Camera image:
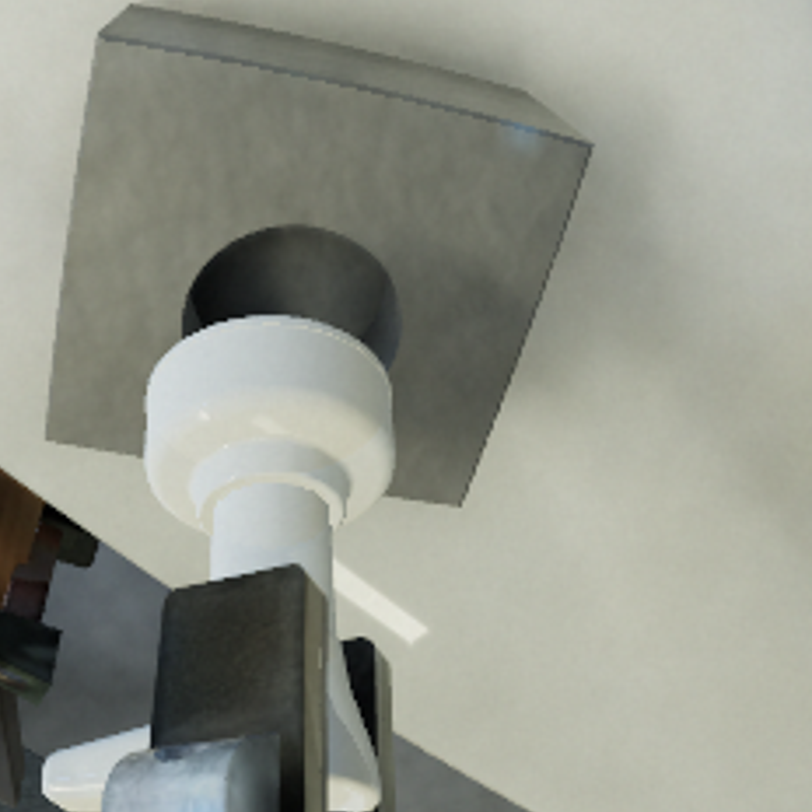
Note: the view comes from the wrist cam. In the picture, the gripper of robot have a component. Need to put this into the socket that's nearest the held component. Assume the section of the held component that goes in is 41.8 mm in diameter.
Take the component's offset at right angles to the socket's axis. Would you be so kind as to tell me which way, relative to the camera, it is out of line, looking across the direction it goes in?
Away from the camera
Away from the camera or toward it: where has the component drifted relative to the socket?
Away from it
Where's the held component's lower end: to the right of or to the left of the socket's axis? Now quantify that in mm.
5 mm left
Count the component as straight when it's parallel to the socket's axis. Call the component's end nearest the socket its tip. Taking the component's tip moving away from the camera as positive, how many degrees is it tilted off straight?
-18°
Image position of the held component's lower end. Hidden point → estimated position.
x=269, y=403
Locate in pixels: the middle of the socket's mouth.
x=292, y=329
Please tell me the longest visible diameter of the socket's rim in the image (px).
220
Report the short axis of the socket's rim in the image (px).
196
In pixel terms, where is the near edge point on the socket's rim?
x=286, y=225
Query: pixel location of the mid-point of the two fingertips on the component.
x=286, y=624
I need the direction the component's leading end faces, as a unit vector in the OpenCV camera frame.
[-0.03, -0.73, 0.68]
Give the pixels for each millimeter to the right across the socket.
5.2
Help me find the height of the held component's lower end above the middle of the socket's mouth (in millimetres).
23
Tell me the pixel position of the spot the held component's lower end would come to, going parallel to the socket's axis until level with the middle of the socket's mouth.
x=266, y=341
